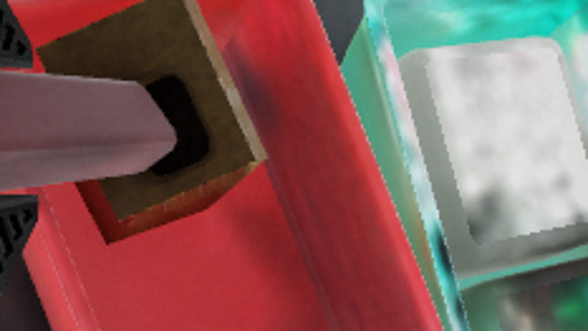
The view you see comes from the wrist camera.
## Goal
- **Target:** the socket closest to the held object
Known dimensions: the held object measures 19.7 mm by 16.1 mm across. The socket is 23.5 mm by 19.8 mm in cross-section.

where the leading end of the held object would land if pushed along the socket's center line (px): (136,127)
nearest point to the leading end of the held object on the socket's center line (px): (157,126)
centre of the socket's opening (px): (159,126)
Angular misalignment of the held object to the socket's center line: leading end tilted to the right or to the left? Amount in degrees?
right, 6°
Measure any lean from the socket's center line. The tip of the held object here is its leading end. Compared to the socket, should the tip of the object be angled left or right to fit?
Left.
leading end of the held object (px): (133,127)
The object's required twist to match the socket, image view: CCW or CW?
CW
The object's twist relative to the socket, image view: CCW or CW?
CCW
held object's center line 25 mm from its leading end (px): (94,128)
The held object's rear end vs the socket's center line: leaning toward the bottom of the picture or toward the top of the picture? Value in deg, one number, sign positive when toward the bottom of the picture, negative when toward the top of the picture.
-1
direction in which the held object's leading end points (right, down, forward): [0.07, -0.10, 0.99]
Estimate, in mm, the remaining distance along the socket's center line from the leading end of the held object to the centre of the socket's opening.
Unclear when looking along the axis: roughly 0 to 21 mm. A look from the side would help.
